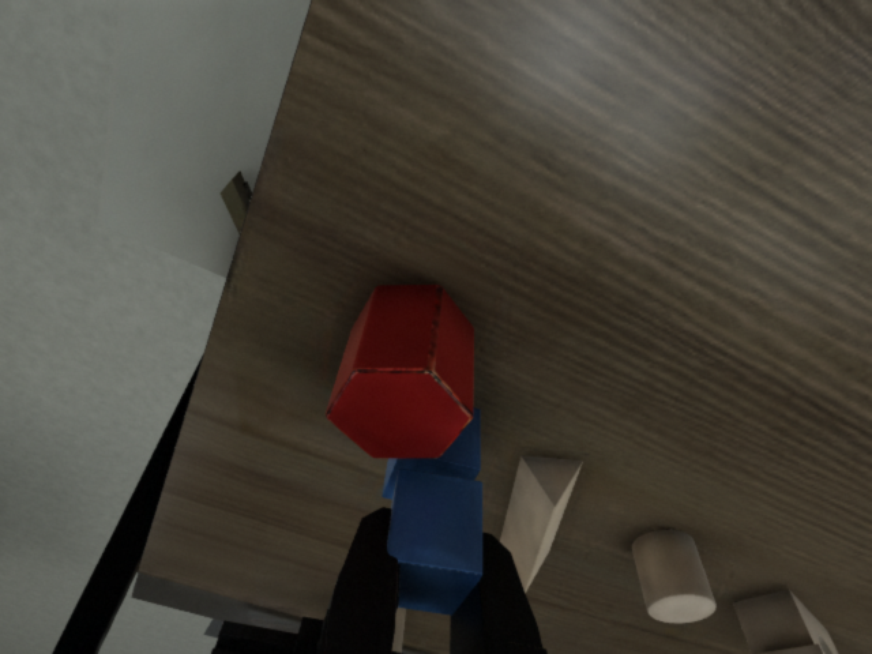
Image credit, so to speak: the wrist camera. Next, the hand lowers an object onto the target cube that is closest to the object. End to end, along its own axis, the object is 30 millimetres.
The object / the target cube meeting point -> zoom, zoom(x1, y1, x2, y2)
zoom(290, 400, 530, 640)
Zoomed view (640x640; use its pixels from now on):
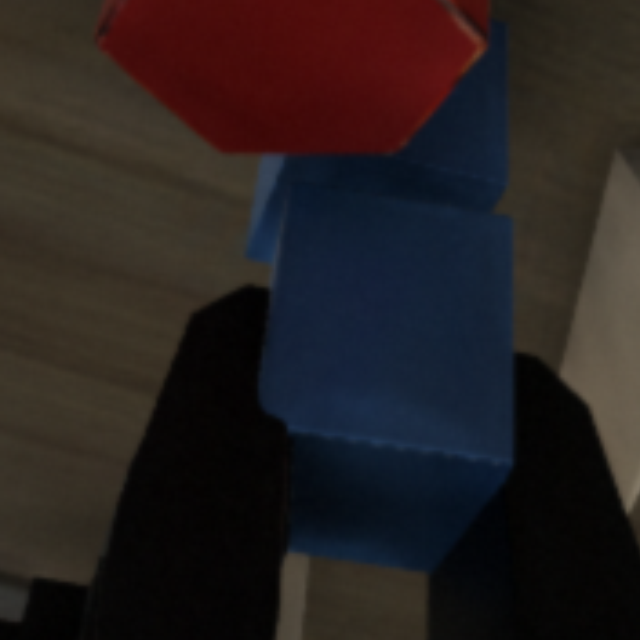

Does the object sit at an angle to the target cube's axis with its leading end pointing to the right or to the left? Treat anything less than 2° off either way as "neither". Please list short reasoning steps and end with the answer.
Leading end at [383, 261]
20 mm back along its center line: [370, 418]
If it were straight, that would be at [371, 418]
The difference has a component of 0.9 px to the left
At about 8.85 px/mm, that's 0.9 / 8.85 = 0.1 mm
Its rear end leans asin(0.1 / 20) = 0° that way
So: neither

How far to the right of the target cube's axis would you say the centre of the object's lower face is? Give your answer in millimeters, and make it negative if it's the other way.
2.1

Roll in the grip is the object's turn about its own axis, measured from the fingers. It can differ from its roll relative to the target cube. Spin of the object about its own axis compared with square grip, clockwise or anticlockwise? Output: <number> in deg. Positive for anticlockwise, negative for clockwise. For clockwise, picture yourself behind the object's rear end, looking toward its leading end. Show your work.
Across its leading end, its midline runs from [276, 244] to [490, 278]
Square in the fingers, that would run from [278, 236] to [486, 286]
So it's rolled about 7° anticlockwise
So: 7

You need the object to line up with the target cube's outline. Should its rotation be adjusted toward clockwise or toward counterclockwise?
It should be adjusted toward clockwise.

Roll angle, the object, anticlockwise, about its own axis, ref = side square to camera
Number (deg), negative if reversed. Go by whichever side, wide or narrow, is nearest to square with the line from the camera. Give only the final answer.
-7

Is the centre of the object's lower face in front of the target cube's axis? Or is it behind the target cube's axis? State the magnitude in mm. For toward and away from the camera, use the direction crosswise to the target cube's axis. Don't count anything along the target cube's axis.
in front, 9.0 mm

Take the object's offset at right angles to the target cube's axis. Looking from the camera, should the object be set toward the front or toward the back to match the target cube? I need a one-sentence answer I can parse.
It should be set toward the back.

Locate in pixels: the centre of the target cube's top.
[370, 223]

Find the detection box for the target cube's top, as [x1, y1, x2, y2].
[242, 133, 510, 303]

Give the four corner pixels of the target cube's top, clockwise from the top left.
[293, 133], [510, 185], [439, 303], [242, 259]

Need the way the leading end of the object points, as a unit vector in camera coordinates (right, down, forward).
[0.07, -0.62, 0.78]

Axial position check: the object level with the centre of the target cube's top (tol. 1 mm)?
no

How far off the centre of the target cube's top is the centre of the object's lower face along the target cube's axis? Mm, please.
11.4 mm

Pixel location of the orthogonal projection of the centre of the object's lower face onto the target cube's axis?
[364, 299]

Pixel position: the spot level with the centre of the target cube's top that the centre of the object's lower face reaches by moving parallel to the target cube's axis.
[389, 185]

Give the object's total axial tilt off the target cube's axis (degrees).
0°
